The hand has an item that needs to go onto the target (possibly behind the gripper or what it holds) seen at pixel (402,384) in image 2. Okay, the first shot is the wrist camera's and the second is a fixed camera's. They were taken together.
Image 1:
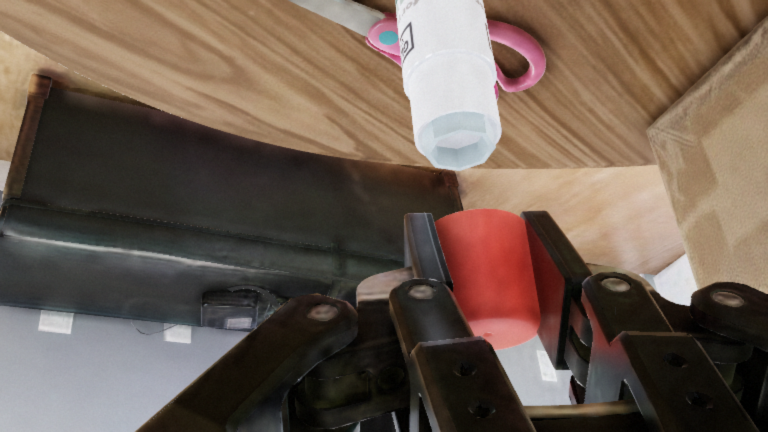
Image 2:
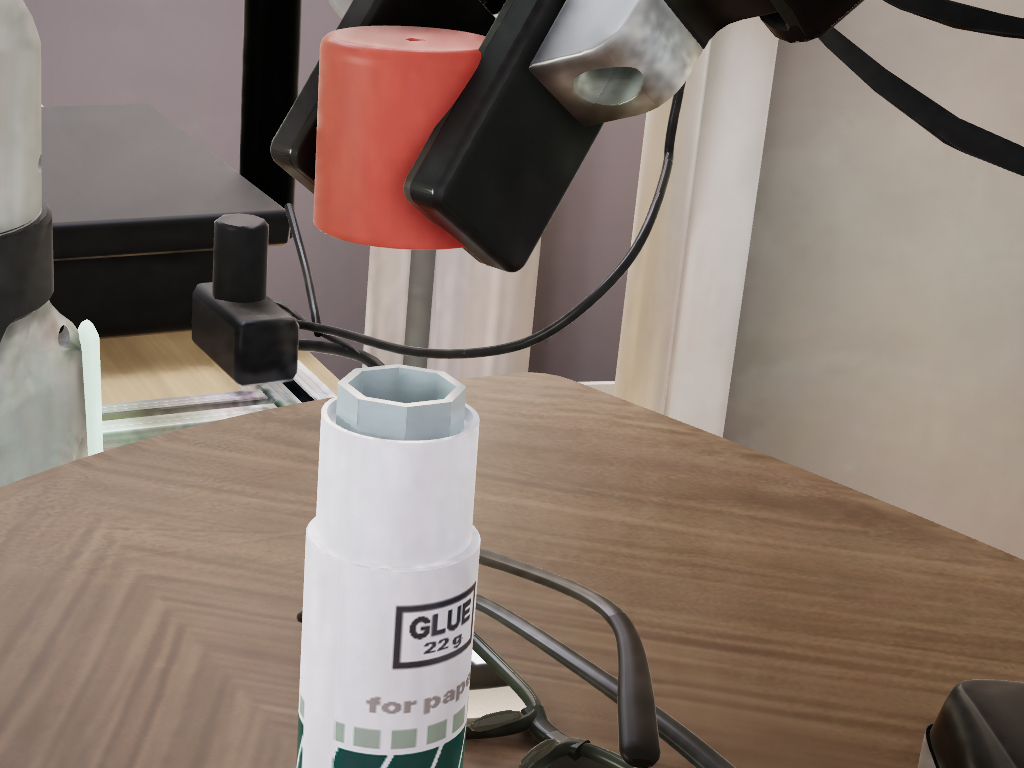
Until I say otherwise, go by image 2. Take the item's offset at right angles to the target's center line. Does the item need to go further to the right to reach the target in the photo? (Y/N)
Y

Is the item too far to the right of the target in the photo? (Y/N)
N

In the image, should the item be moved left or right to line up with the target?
Right

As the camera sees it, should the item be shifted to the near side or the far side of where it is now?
the far side
